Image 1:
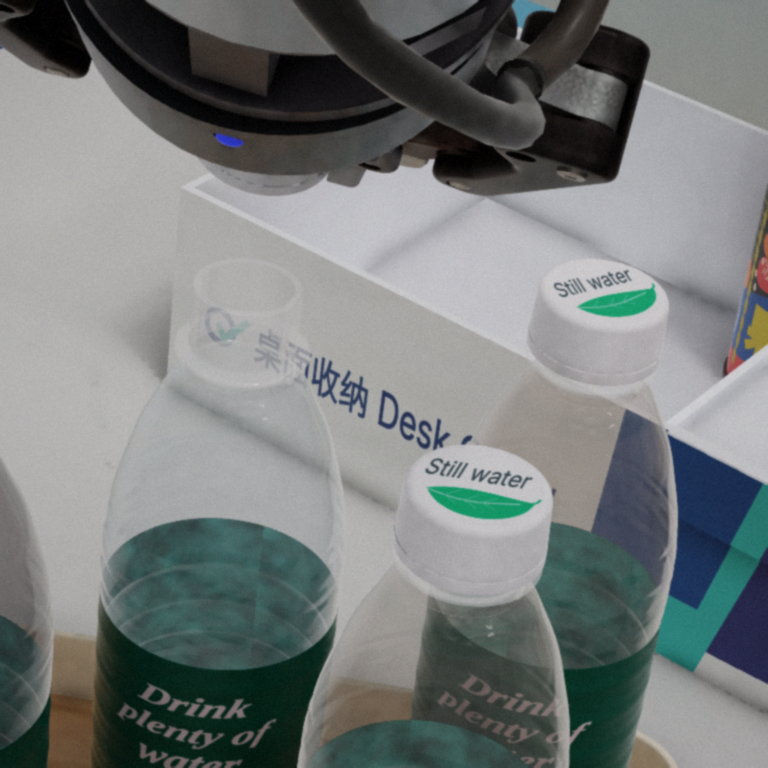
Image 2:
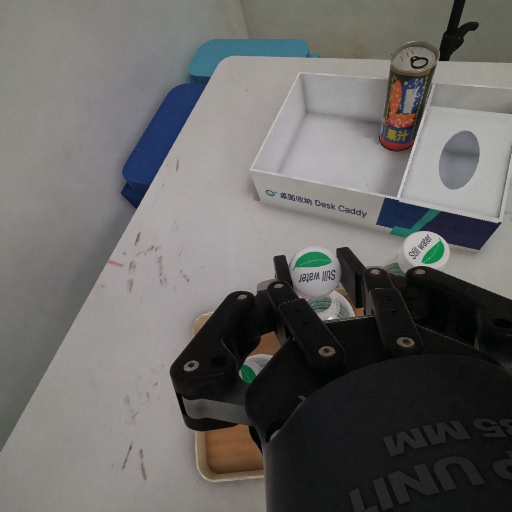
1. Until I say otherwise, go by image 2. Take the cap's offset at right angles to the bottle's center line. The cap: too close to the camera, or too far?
Too far
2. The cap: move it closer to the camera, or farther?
Closer
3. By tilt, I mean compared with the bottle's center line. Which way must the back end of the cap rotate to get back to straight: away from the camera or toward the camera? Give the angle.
Away from the camera, 14.3°
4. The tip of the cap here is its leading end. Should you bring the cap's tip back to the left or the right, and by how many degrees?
The right, 7.8°
